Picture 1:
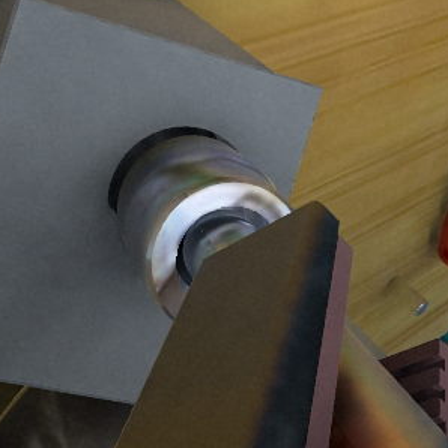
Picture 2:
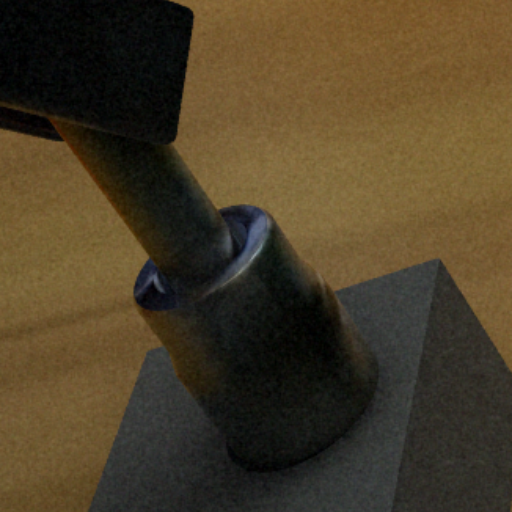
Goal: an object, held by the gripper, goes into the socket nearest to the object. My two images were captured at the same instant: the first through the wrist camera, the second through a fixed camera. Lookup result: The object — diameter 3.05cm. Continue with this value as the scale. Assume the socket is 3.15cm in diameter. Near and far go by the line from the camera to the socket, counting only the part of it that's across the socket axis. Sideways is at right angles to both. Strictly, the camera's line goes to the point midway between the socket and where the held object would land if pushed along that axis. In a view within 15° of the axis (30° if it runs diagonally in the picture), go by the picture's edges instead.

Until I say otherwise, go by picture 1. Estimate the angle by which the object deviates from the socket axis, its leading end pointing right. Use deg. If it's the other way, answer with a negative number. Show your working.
Leading end at (188, 205)
50 mm back along its center line: (252, 289)
If it were straight, that would be at (248, 294)
The difference has a component of 3.9 px right
At about 6.54 px/mm, that's 3.9 / 6.54 = 0.6 mm
Its back end leans asin(0.6 / 50) = 1° that way, so its leading end points left
Answer: -1
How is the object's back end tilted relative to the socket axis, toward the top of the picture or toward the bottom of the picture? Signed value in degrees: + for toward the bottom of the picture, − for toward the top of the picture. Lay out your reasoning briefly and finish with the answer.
Leading end at (188, 205)
50 mm back along its center line: (252, 289)
If it were straight, that would be at (248, 294)
The difference has a component of 4.7 px toward the top of the picture
At about 6.51 px/mm, that's 4.7 / 6.51 = 0.7 mm
Its back end leans asin(0.7 / 50) = 1° that way, so its leading end points toward the bottom of the picture
Answer: -1
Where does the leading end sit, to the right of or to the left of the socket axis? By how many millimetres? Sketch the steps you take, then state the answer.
Leading end at (188, 205), socket at (182, 198)
Gap along the axis ≈ 0.6 mm
Pushed straight in, it lands at (188, 204)
Its miss has a component of 6.1 px right
Scale that way ≈ 4.61 px/mm
Offset = 6.1 / 4.61 = 1.3 mm
Answer: right, 1.3 mm
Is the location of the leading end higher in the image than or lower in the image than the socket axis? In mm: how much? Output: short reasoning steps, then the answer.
Leading end at (188, 205), socket at (182, 198)
Gap along the axis ≈ 0.6 mm
Pushed straight in, it lands at (188, 204)
Its miss has a component of 5.8 px toward the bottom of the picture
Scale that way ≈ 4.55 px/mm
Offset = 5.8 / 4.55 = 1.3 mm
Answer: lower, 1.3 mm
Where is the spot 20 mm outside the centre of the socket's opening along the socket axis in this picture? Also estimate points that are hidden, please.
(199, 226)
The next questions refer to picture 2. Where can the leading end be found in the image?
(305, 404)
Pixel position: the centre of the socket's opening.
(300, 405)
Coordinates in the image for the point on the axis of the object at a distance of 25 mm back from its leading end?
(233, 303)
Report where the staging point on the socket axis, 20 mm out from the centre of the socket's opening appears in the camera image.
(242, 328)
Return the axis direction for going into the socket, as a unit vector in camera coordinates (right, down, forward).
[0.46, 0.68, 0.57]
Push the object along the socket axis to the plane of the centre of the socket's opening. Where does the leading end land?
(307, 406)
